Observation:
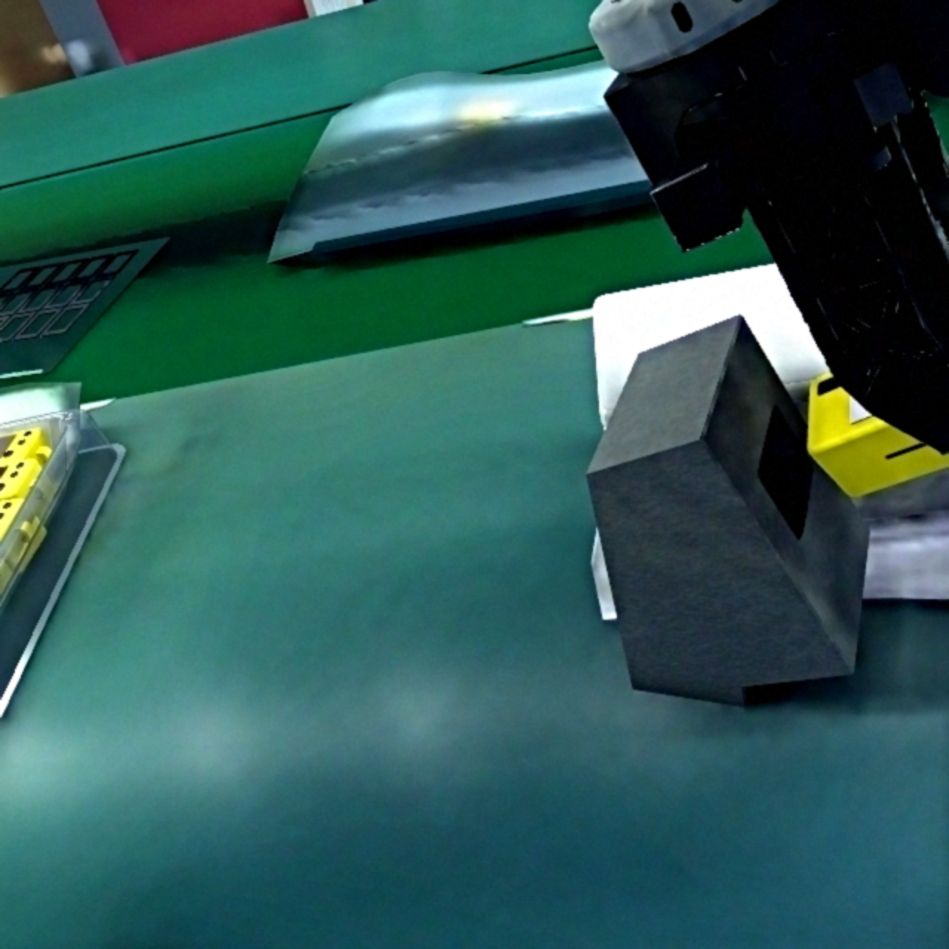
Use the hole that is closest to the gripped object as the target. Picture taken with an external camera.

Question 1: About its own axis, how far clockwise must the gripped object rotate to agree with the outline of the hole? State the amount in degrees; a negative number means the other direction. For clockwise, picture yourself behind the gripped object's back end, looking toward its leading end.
+9
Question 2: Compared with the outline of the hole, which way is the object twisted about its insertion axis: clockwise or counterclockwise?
It's twisted counterclockwise.
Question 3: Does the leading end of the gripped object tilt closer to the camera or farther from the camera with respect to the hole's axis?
Farther
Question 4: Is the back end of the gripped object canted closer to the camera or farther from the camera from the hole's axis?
Closer
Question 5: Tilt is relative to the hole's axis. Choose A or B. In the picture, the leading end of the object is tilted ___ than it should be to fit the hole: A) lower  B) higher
A
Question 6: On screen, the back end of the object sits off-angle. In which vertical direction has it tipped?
Up
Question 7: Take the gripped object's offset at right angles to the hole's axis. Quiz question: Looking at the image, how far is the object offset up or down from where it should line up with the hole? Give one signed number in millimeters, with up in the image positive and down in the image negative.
+4.9 mm
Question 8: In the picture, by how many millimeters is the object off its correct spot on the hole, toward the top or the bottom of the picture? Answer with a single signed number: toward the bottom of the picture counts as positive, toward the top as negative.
-4.9 mm
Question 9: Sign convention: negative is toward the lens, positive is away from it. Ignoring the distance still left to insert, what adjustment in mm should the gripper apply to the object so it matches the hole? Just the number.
-9.8
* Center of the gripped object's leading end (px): [828, 440]
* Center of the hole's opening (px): [787, 471]
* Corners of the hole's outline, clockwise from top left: [774, 401], [815, 469], [801, 545], [756, 474]
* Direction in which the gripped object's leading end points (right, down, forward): [-0.67, 0.33, 0.67]
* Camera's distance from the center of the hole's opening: 24.5 cm
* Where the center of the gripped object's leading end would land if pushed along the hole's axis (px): [796, 448]
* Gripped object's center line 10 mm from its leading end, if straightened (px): [868, 428]
